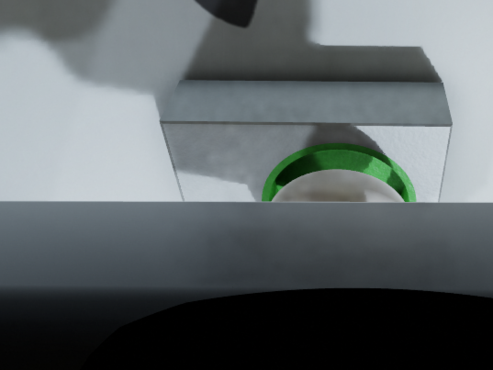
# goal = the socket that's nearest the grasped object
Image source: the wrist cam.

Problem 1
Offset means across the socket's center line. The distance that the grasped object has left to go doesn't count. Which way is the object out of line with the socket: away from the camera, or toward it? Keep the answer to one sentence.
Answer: It is out of line toward the camera.
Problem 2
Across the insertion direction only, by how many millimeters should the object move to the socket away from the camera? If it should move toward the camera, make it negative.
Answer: +3.2 mm
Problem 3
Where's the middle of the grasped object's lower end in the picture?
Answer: (338, 226)
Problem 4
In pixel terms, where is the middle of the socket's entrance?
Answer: (338, 207)
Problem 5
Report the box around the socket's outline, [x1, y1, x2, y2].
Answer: [269, 149, 409, 255]
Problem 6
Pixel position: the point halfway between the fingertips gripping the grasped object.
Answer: (336, 288)
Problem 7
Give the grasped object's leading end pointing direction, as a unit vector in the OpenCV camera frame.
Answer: [0.03, -0.69, 0.72]
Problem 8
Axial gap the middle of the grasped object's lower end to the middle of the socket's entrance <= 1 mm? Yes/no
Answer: no
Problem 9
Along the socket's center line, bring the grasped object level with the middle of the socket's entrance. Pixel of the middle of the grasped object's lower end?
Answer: (339, 200)
